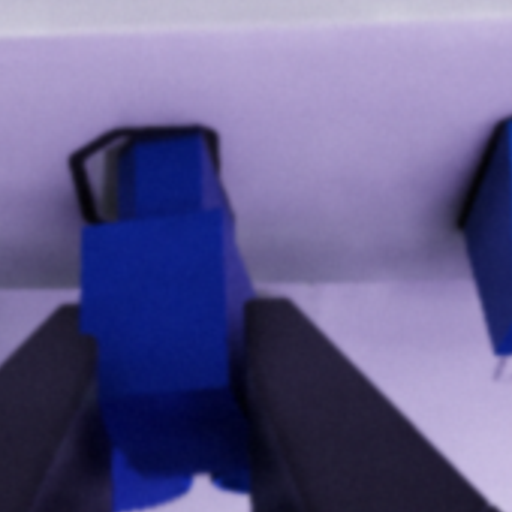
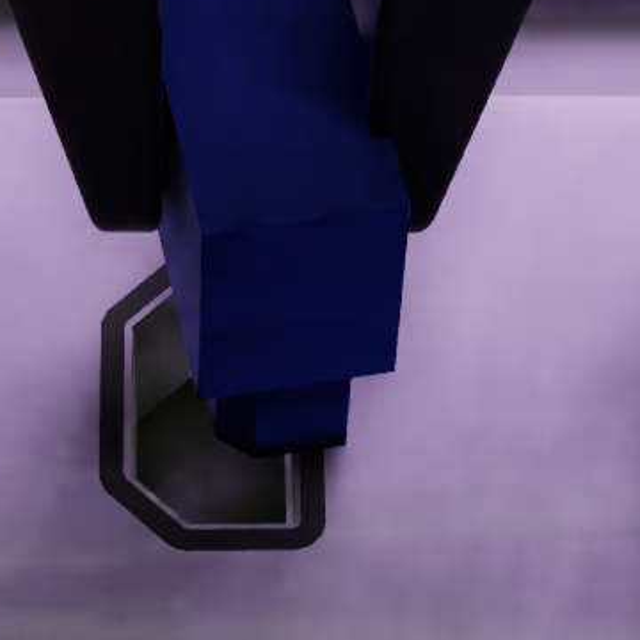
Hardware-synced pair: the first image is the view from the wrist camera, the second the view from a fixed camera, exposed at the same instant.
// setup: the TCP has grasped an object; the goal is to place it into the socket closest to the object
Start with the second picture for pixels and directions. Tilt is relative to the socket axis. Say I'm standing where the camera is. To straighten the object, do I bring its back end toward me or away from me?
Toward
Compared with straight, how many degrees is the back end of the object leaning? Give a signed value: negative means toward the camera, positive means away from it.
+2.9°
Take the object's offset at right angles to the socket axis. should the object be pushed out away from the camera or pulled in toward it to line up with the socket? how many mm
pulled in toward the camera, 3 mm
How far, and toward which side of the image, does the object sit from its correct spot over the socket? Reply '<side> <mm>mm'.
right 3mm
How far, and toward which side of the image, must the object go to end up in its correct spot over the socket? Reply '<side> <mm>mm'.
left 3mm
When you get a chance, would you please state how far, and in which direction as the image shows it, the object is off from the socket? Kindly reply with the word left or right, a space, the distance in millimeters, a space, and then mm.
right 3 mm
